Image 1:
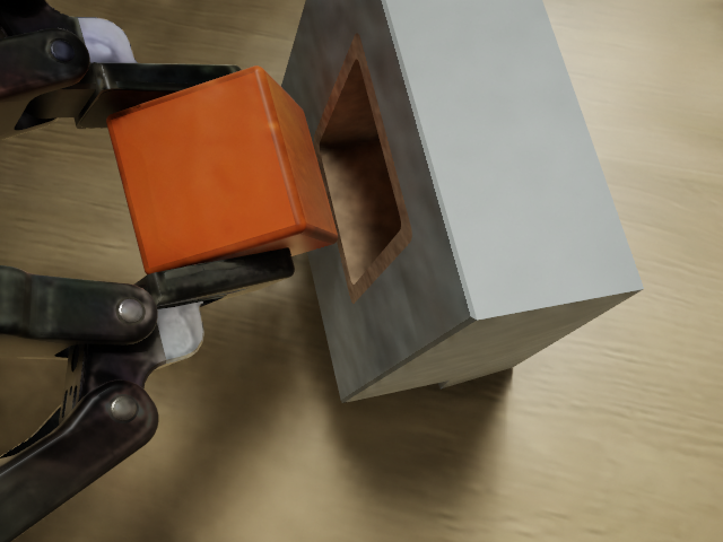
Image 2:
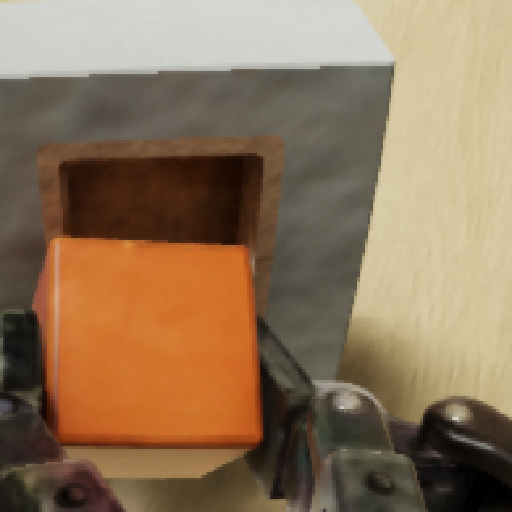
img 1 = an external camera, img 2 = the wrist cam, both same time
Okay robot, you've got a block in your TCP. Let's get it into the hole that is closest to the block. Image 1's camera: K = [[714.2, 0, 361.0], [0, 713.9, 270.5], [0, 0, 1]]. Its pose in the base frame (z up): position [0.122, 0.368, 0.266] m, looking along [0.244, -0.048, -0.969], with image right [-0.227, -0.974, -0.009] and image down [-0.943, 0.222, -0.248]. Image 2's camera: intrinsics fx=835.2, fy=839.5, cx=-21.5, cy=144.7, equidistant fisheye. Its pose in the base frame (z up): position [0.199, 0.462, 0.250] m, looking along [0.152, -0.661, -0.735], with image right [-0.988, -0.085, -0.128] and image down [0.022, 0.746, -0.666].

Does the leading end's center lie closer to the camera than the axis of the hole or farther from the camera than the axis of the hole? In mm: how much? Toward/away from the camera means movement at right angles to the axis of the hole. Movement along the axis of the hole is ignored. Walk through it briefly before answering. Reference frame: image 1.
Image 1: leading end at [305, 161], hole at [354, 180]
Image 2: leading end at [133, 276], hole at [161, 240]
Let g be the gap along the axis, d the offset away from image 1's camera, and s the offset downward in image 1
s ≈ -5.8 mm
In image 1 it looks 11.5 mm out along the axis: 0.95 g + 0.32 d + 0.01 s = 11.5
In image 2 it looks -6.5 mm across the axis (right is positive): -0.49 d + 0.87 s = -6.5
Solving: g = 11.2 mm, d = 3.0 mm
=> farther, 3.0 mm
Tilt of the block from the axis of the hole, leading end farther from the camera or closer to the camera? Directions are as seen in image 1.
closer
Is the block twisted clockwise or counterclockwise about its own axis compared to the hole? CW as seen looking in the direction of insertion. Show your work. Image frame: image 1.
Across its leading end, its midline runs from [285, 86] to [325, 237]
Matched to the hole, that would run from [289, 92] to [322, 234]
So it's rolled about 11° clockwise
=> clockwise
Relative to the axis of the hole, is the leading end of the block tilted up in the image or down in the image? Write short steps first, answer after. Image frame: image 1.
Leading end at [305, 161]
30 mm back along its center line: [193, 195]
If it were straight, that would be at [181, 173]
The difference has a component of 23.4 px down in the image
At about 4.16 px/mm, that's 23.4 / 4.16 = 5.6 mm
Its back end leans asin(5.6 / 30) = 11° that way, so its leading end points up in the image
=> up
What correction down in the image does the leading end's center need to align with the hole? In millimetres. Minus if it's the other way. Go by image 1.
+5.8
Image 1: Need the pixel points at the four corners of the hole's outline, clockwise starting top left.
[357, 54], [402, 226], [352, 286], [318, 144]
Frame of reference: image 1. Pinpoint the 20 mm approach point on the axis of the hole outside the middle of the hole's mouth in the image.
[276, 188]
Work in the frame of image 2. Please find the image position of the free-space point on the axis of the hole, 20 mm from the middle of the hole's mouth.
[166, 302]
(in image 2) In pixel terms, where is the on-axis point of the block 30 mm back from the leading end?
[134, 418]
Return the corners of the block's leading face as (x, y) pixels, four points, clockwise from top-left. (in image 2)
[51, 231], [252, 242], [196, 310], [30, 302]
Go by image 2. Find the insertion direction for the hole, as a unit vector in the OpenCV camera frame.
[0.12, -0.53, 0.84]
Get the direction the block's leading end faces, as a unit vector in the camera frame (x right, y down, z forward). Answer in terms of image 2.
[0.06, -0.86, 0.50]
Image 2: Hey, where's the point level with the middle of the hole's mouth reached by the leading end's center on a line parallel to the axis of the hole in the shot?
[131, 242]
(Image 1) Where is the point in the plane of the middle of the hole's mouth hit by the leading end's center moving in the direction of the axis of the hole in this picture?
[348, 157]
